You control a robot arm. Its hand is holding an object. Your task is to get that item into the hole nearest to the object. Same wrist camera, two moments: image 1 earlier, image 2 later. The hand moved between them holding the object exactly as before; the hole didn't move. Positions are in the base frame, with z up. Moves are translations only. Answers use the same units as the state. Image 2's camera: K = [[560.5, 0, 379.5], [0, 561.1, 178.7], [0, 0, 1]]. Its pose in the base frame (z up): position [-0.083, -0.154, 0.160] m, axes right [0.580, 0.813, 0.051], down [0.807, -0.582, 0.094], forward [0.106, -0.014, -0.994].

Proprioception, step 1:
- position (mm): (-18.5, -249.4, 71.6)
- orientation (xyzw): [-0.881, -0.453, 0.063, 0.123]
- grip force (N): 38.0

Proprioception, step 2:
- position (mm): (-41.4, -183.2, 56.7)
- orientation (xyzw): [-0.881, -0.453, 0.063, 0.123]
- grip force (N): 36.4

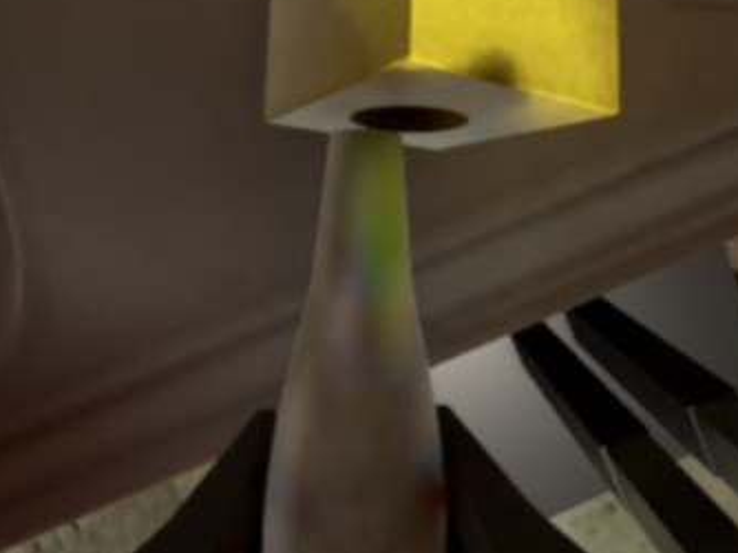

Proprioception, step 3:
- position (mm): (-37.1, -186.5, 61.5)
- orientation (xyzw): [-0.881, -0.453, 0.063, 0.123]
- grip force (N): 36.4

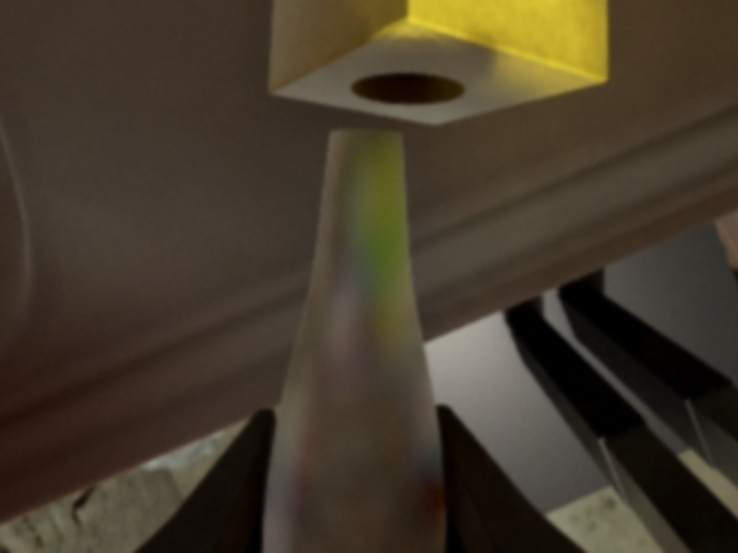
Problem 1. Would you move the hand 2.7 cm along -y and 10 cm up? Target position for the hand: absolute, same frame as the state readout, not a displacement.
(-37.1, -213.5, 161.5)
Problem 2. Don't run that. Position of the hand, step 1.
(-18.5, -249.4, 71.6)
